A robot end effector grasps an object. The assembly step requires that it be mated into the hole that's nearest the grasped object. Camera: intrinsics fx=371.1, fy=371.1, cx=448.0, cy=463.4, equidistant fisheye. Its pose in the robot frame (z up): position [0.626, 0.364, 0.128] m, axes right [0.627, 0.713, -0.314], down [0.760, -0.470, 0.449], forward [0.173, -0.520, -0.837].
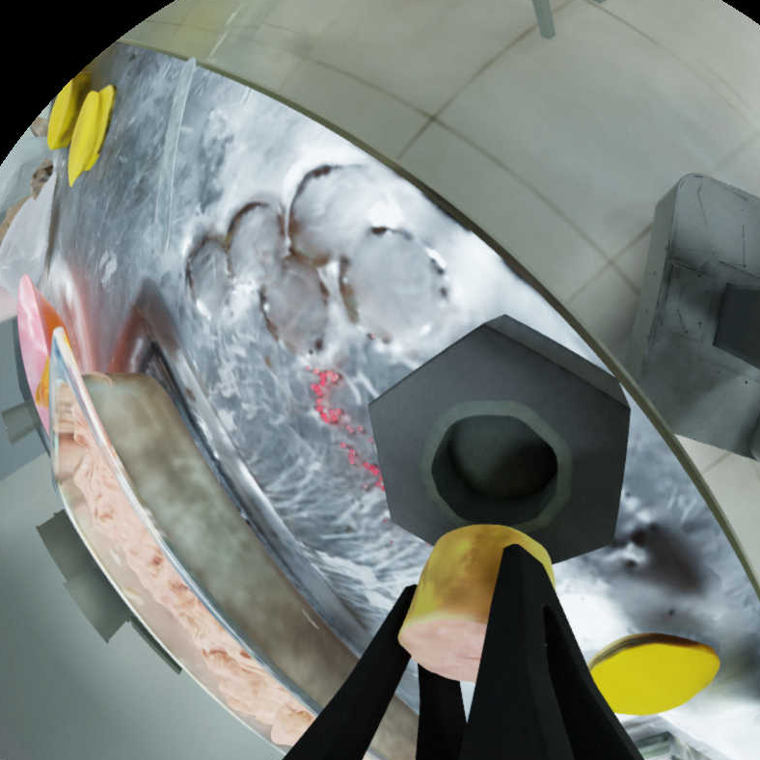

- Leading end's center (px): (491, 561)
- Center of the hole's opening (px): (492, 476)
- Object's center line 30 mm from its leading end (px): (475, 651)
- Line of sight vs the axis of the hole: 31 degrees
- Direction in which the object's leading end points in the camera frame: [0.20, -0.57, 0.80]
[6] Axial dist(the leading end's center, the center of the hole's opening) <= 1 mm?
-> No
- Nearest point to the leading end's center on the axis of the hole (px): (481, 502)
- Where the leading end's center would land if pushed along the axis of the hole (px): (501, 531)
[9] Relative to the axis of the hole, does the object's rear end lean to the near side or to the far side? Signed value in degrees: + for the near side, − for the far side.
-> -6
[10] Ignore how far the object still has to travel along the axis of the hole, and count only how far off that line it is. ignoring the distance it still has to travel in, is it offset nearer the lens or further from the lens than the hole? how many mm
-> further from the lens, 18.8 mm
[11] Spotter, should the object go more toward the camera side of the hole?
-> Yes
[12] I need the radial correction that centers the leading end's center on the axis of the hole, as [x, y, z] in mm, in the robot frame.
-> [-17.9, 10.3, 0.0]
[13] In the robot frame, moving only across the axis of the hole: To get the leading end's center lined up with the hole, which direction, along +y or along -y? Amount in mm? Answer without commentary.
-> +y, 10.3 mm
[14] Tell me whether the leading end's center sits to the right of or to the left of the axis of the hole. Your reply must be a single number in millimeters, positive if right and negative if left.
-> +8.6
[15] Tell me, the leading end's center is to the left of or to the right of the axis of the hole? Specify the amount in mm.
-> Right, 8.6 mm
